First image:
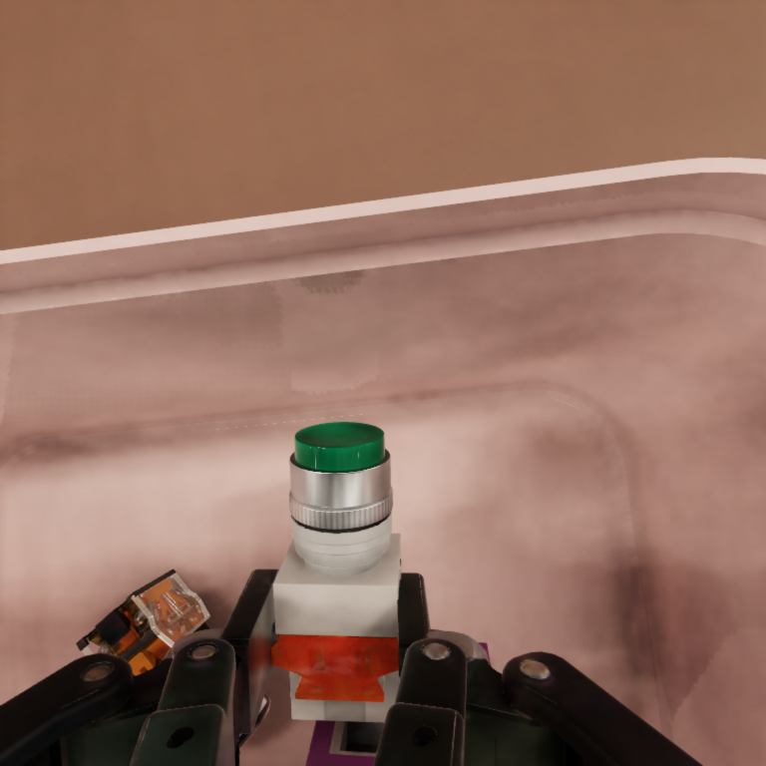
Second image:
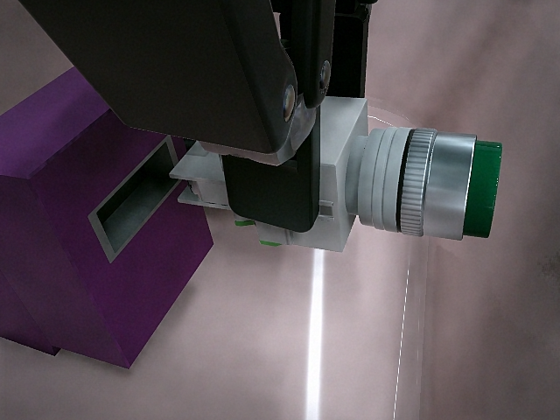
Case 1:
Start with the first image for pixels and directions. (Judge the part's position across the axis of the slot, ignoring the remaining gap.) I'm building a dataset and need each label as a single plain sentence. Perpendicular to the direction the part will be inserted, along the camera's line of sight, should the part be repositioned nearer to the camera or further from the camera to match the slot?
It should be repositioned further from the camera.
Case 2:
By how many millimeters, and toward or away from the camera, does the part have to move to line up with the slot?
3 mm away from the camera.
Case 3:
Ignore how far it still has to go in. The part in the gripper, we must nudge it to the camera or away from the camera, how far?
Away from the camera, 3 mm.
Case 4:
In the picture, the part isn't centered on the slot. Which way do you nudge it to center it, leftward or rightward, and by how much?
Rightward, 16 mm
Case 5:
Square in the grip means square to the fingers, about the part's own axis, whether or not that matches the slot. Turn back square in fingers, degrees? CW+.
-3°
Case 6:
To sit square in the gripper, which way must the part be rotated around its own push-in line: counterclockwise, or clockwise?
It must be rotated counterclockwise, by 3 degrees.
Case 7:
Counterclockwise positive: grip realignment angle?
+3°
